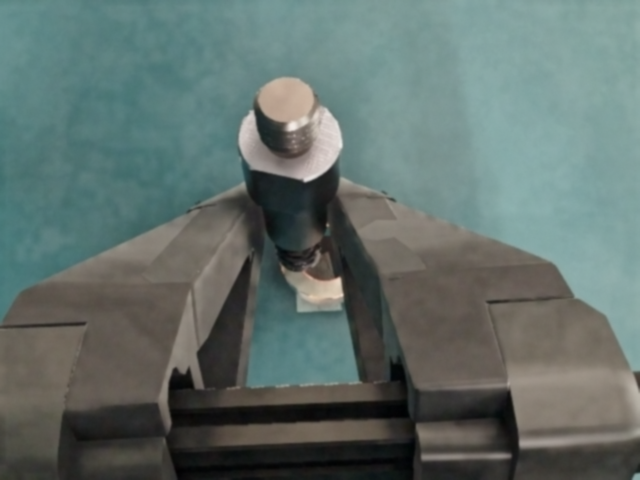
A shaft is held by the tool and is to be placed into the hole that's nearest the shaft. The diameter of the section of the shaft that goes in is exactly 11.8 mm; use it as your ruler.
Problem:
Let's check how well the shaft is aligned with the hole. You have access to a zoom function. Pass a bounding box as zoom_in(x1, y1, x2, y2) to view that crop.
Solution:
zoom_in(190, 120, 390, 320)
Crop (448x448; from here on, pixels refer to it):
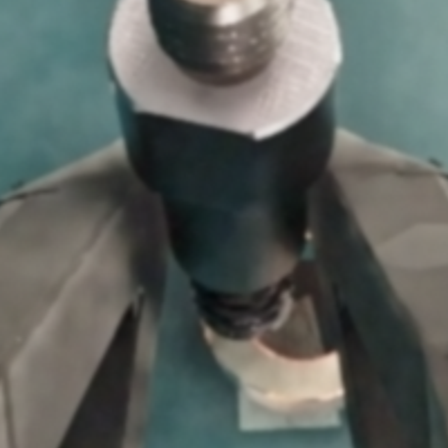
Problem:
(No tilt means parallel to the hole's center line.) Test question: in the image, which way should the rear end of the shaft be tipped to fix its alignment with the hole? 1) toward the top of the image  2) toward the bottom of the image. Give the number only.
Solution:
2
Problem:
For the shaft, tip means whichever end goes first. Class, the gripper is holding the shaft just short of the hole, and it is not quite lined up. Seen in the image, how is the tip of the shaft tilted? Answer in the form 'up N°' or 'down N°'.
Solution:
down 10°
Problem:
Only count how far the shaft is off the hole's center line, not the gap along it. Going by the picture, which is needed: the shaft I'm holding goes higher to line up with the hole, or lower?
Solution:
higher
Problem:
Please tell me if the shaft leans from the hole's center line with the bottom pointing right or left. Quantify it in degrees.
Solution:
2 degrees left
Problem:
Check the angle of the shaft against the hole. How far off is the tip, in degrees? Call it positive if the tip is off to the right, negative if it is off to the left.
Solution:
-2°
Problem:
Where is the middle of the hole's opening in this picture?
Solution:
(303, 298)
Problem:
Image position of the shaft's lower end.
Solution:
(244, 301)
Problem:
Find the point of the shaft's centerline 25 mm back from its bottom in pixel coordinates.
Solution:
(236, 203)
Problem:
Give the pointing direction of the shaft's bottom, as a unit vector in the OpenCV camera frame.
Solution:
[0.00, 0.42, 0.91]
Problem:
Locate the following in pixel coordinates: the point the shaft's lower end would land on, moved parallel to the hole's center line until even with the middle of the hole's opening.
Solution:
(246, 307)
